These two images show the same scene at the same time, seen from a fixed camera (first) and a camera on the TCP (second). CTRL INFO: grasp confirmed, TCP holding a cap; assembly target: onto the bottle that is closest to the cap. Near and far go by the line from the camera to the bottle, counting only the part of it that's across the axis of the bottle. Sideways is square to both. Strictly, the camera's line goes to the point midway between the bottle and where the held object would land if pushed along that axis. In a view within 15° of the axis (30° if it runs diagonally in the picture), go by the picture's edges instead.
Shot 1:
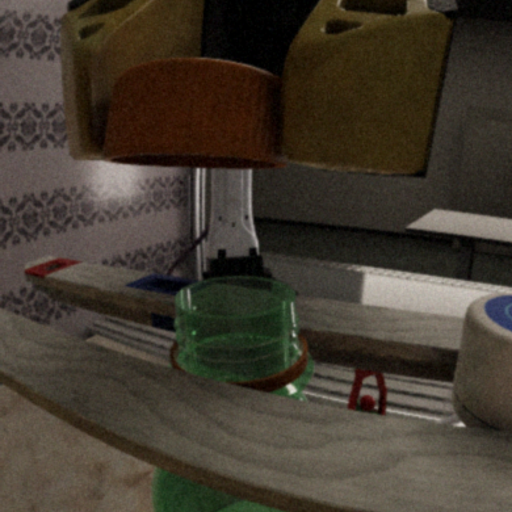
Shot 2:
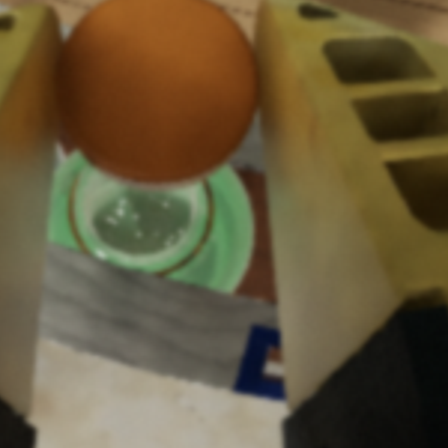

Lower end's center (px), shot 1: (194, 162)
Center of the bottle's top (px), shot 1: (235, 293)
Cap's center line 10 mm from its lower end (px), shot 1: (202, 100)
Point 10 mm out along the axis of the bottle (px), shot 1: (233, 244)
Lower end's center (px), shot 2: (157, 97)
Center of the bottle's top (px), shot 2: (139, 200)
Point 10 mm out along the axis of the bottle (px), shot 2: (138, 192)
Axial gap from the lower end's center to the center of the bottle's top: 25.8 mm
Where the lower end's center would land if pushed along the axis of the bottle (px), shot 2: (156, 136)
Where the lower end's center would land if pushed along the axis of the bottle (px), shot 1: (199, 317)
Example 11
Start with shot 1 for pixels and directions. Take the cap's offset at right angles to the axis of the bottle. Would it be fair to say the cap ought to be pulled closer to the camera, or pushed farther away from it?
pushed
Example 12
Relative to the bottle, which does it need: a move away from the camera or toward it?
away
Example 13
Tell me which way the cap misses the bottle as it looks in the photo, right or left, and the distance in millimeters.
Left, 7.1 millimeters
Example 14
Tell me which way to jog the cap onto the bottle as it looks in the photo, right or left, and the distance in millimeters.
Right, 7.1 millimeters
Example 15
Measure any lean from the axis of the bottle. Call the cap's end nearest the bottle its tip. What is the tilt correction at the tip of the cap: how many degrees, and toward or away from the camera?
5° away from the camera
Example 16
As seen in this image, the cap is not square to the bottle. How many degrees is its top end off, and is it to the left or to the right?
3 degrees, to the right
